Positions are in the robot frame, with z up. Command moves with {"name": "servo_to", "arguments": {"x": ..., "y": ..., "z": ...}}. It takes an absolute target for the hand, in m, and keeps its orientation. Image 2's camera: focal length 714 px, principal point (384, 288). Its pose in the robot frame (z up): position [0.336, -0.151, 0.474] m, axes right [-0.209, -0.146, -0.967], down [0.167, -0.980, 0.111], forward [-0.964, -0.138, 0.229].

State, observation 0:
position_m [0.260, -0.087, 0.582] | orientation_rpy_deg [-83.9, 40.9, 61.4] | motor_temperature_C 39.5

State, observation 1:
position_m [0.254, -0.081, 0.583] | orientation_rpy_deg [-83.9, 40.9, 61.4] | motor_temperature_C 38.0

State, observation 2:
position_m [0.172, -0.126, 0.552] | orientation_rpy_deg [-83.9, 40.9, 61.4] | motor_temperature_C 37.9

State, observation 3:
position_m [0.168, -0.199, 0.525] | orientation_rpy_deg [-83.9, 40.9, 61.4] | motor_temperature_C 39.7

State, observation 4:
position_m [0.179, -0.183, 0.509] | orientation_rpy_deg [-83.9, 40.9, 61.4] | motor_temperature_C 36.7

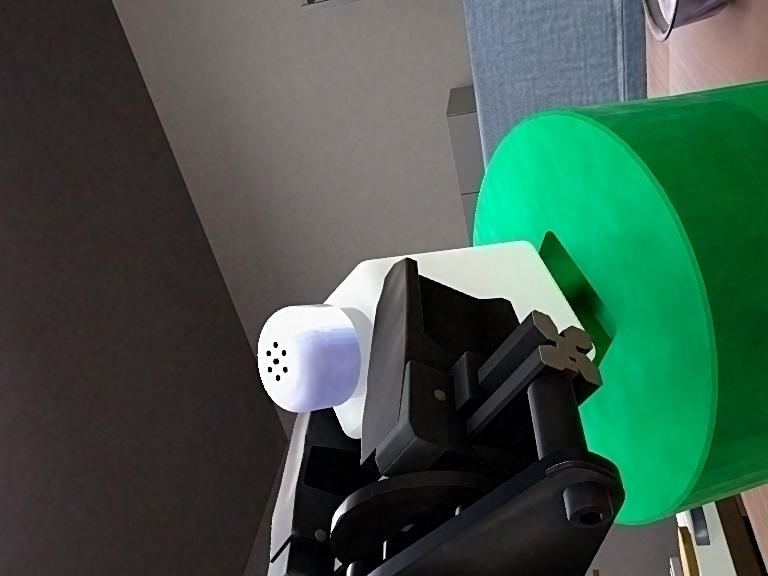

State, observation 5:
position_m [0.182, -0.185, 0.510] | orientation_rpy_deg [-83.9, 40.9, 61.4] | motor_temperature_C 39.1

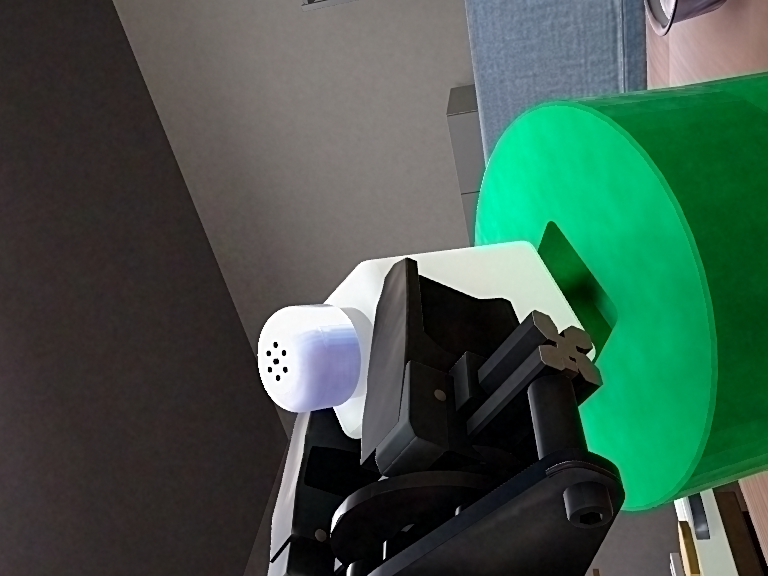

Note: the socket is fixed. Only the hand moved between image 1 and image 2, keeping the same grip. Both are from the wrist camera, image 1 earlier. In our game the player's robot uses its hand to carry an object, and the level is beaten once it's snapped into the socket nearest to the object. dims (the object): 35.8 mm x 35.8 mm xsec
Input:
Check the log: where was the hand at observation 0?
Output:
[0.260, -0.087, 0.582]
